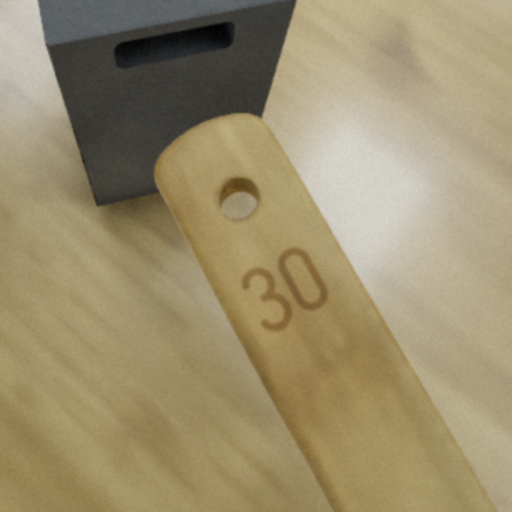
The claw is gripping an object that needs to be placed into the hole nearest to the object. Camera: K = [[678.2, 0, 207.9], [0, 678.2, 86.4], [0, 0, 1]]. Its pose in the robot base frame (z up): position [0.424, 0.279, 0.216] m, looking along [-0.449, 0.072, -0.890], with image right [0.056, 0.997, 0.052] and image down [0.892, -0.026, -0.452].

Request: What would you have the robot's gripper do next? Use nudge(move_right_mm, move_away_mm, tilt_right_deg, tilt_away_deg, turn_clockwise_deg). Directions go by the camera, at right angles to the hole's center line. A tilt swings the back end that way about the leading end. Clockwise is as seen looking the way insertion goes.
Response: nudge(0.1, -4.0, -13, 0, 8)
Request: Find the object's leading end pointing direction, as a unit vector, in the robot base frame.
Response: [-0.91, -0.41, -0.03]
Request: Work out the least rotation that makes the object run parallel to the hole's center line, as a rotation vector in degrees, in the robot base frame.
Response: [0, 1, -13]
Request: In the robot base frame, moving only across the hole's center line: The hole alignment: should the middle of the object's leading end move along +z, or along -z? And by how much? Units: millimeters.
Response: +z, 4.0 mm
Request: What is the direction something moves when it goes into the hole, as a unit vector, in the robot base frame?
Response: [-0.98, -0.20, 0.00]
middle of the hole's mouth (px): (175, 45)
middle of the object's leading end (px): (198, 131)
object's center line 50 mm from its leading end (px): (331, 369)
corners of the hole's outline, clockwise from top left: (112, 44), (236, 20), (231, 47), (116, 70)
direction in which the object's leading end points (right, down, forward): [-0.46, -0.79, 0.40]
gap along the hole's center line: 18.0 mm
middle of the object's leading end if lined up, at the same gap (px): (196, 123)
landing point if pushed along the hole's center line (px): (177, 54)
